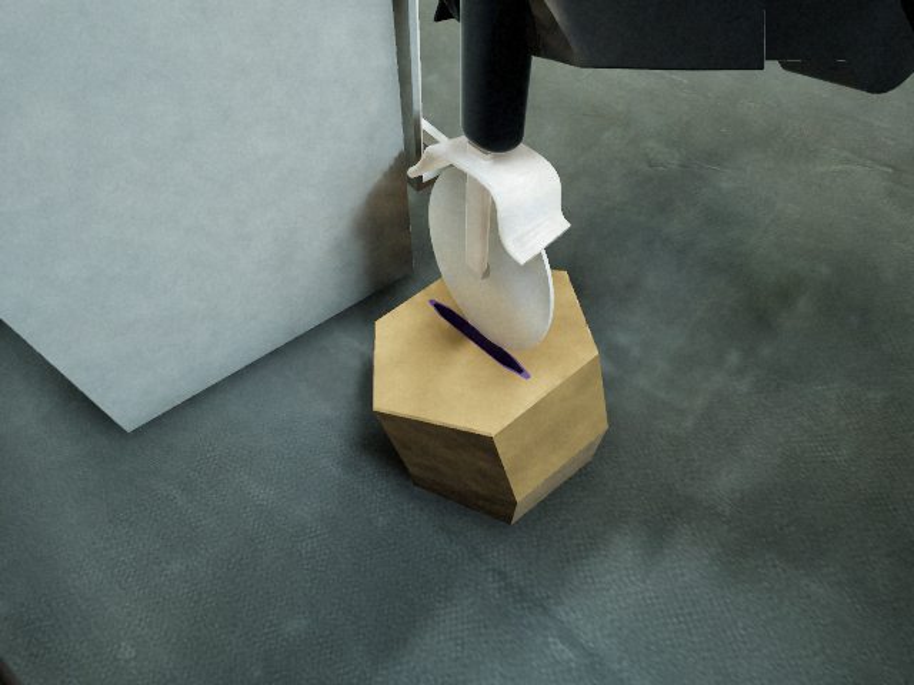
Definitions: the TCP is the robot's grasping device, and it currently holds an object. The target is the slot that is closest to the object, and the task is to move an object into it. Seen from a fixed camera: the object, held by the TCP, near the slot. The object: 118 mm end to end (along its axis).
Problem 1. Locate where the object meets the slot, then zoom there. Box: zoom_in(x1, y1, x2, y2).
zoom_in(90, 0, 620, 530)
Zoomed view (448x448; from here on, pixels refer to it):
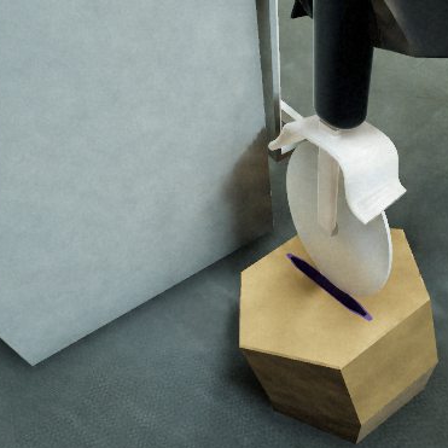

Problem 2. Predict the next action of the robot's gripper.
Swing the object's tail end 15° left and 4° away from the camera, pivoting on its leading end. Shift the object 1.8 mm left and 1.4 mm away from the camera. Then slide it straight in.
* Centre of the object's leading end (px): (330, 280)
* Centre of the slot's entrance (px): (325, 283)
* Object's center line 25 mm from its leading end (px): (334, 209)
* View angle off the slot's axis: 47°
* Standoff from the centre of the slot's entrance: 1.7 mm
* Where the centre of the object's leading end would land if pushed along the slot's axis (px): (332, 284)
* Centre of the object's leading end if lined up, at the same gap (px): (323, 279)
